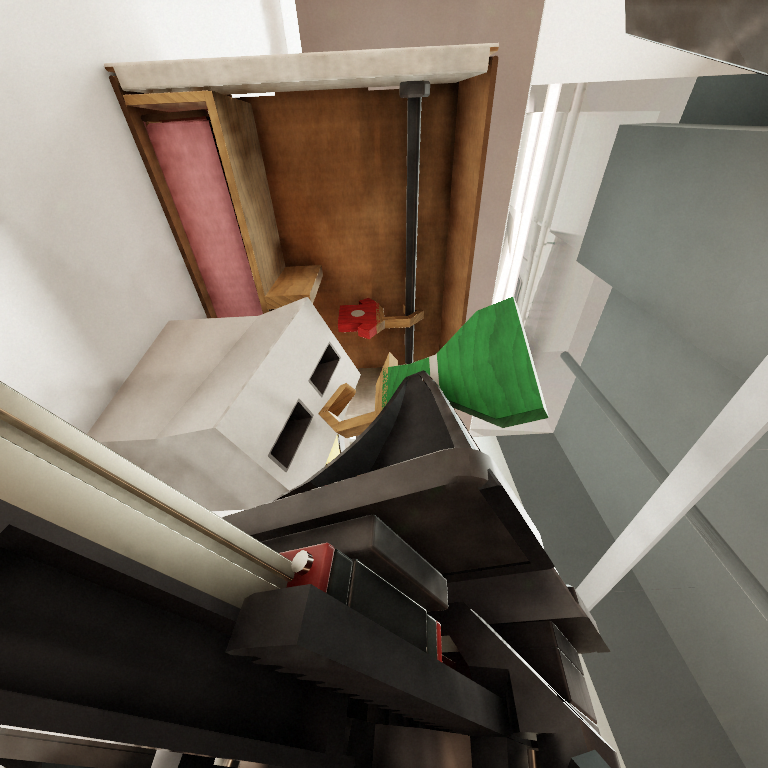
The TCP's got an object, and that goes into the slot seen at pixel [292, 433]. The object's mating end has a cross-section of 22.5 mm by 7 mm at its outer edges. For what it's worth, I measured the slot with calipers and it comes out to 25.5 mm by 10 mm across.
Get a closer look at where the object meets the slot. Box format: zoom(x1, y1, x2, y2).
zoom(240, 300, 590, 650)
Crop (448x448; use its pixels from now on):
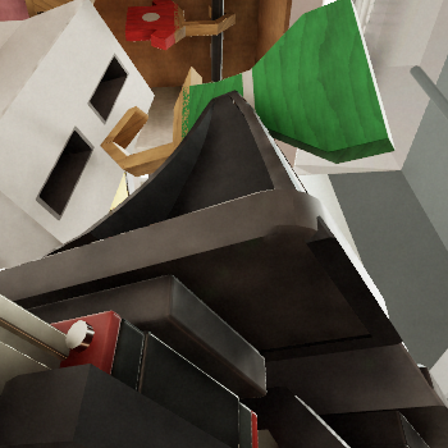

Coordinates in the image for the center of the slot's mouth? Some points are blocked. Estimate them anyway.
[67, 170]

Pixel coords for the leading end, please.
[106, 149]

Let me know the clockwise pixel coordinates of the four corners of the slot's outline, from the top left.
[74, 129], [92, 149], [60, 216], [38, 196]

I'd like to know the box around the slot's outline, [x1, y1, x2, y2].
[38, 129, 92, 216]

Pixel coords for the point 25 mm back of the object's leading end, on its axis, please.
[167, 130]

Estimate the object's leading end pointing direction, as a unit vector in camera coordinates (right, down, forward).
[-0.84, 0.29, 0.47]

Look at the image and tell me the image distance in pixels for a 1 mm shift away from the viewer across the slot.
2.4

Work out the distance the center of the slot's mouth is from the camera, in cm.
13.7 cm

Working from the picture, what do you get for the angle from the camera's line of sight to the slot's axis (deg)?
46.2

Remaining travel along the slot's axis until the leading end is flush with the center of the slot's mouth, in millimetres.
3.1 mm

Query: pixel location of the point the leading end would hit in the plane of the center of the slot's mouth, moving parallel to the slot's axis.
[99, 150]

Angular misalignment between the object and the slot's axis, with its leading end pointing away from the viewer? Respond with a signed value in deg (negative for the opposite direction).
+1.0

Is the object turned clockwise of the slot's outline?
No.

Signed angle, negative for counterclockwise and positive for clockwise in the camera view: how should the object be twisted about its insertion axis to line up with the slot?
14.6°

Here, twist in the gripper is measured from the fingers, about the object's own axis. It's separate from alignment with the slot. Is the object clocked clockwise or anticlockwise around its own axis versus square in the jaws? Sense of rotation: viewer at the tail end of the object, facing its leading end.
anticlockwise

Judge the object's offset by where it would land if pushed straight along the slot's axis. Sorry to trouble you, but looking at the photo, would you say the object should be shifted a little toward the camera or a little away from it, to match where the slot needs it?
toward

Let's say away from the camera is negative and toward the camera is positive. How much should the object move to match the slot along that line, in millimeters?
+16.1 mm

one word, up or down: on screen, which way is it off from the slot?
up

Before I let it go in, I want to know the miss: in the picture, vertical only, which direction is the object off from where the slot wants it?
Up

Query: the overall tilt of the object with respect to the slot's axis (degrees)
6.2
